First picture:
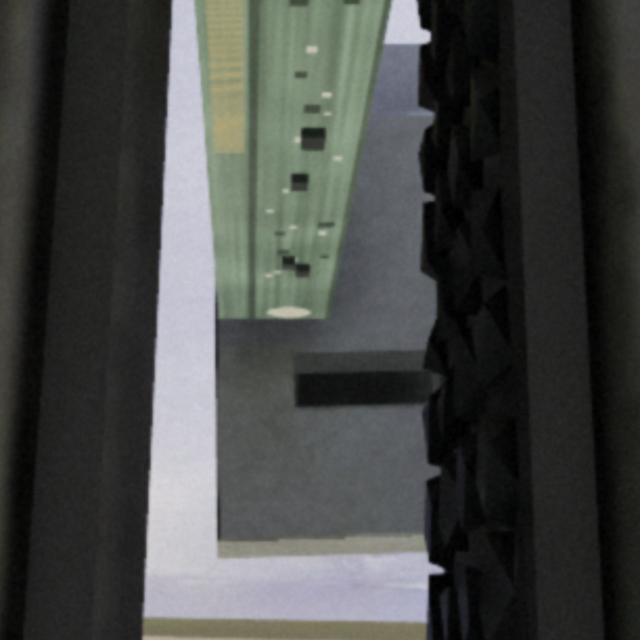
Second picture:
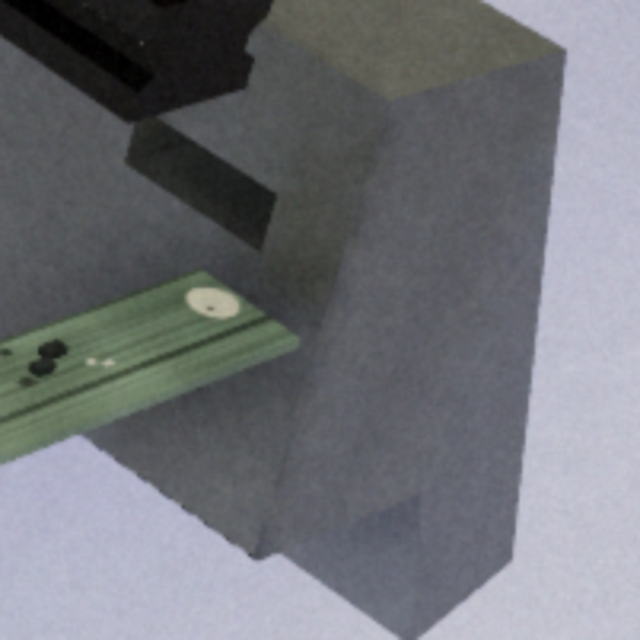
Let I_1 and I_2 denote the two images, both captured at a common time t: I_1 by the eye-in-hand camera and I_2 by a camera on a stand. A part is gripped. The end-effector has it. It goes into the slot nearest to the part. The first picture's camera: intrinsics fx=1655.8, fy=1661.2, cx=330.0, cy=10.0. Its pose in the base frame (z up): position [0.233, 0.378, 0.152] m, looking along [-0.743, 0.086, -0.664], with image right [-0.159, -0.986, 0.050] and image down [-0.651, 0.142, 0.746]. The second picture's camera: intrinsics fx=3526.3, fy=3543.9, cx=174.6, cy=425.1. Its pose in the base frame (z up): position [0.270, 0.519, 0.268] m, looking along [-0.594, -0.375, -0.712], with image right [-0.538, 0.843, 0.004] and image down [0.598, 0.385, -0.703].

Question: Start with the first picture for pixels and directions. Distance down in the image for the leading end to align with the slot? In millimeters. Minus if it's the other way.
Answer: 6.4

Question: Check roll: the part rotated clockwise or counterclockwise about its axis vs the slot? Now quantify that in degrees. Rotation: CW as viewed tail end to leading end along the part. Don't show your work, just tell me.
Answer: 1.9° clockwise

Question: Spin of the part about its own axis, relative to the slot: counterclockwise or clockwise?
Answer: clockwise

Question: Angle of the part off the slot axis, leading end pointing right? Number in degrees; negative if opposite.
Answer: 0.9

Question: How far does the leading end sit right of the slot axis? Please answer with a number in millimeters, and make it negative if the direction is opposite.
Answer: -10.9

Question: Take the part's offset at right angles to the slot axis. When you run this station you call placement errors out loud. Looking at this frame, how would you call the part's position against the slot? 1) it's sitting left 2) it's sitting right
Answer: 1

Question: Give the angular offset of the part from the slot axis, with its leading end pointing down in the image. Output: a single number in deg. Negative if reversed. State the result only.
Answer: 1.0
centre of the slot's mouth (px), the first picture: (370, 377)
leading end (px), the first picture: (273, 314)
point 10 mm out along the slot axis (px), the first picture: (378, 361)
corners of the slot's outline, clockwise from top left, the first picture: (293, 352), (445, 349), (448, 403), (294, 407)
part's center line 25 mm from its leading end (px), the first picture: (277, 256)
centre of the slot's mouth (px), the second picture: (199, 178)
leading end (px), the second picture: (248, 307)
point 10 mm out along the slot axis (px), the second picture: (124, 200)
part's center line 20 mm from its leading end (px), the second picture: (97, 364)
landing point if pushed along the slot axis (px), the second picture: (268, 301)
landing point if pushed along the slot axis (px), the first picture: (273, 319)
